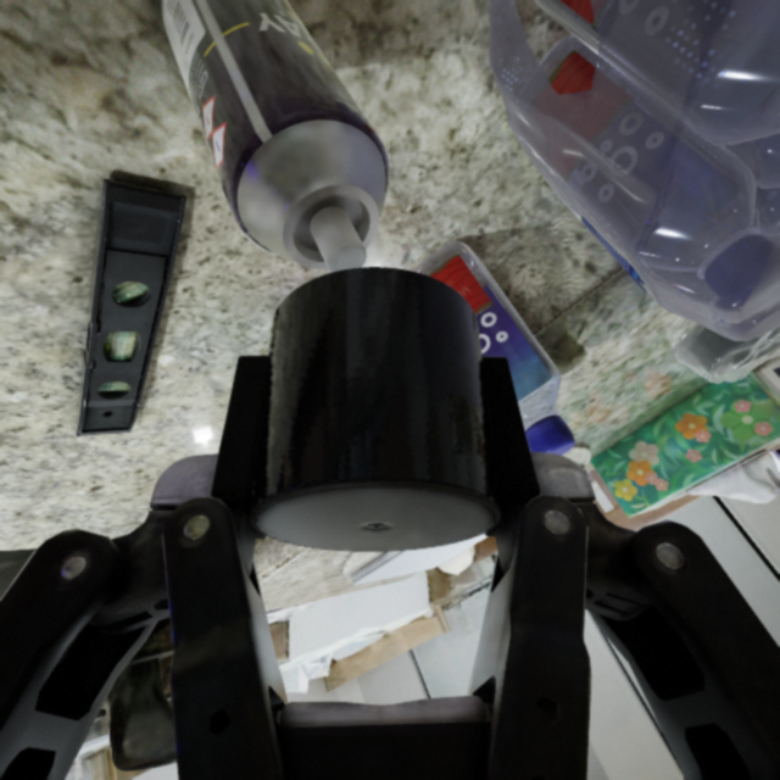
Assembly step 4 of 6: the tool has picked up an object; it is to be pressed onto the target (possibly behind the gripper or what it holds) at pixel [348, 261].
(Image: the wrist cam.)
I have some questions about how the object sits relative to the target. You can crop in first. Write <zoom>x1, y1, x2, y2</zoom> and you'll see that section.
<zoom>190, 170, 560, 540</zoom>
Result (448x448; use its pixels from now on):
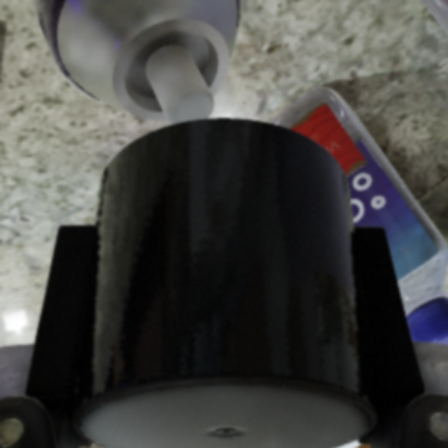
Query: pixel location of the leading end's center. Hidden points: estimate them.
(224, 206)
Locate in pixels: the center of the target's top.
(192, 111)
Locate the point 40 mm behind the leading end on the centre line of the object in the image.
(225, 389)
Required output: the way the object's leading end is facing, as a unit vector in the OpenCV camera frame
[-0.02, -0.86, 0.50]
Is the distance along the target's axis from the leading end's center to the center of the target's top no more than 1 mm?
No
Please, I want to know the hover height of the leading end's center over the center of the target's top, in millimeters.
28.0 mm
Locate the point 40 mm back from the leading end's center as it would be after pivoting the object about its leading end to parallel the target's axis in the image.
(308, 372)
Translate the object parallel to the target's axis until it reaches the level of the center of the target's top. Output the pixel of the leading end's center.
(179, 116)
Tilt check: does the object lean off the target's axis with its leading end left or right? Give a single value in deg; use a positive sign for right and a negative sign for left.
21
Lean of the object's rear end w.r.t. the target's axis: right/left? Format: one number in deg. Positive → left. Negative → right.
21
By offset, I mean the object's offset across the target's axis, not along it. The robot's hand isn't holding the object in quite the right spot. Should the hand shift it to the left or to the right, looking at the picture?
It should shift it to the right.
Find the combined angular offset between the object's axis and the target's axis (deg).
22°
